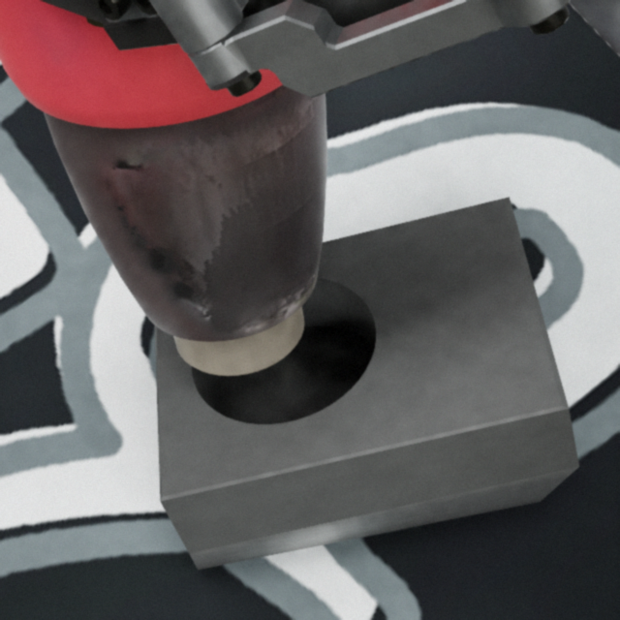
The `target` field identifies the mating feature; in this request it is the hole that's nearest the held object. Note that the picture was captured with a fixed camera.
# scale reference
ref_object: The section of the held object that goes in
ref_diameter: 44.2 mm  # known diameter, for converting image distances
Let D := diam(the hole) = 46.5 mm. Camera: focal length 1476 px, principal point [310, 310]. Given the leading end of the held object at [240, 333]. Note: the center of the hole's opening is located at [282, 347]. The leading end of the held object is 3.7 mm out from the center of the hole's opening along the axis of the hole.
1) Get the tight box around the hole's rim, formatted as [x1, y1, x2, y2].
[191, 277, 375, 424]
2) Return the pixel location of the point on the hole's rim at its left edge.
[194, 383]
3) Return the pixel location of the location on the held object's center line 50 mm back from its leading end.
[202, 165]
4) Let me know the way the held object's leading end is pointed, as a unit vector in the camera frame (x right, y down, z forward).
[0.14, 0.76, 0.63]
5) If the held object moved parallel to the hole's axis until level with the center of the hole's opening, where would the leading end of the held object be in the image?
[244, 343]
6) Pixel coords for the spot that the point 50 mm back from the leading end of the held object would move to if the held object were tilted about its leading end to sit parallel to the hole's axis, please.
[179, 188]
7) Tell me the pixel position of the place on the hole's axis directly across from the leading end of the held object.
[278, 337]
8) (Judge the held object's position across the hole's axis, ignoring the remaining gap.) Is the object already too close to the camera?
No
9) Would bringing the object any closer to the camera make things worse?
No
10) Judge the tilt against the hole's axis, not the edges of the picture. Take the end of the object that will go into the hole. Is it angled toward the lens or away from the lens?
Toward the lens
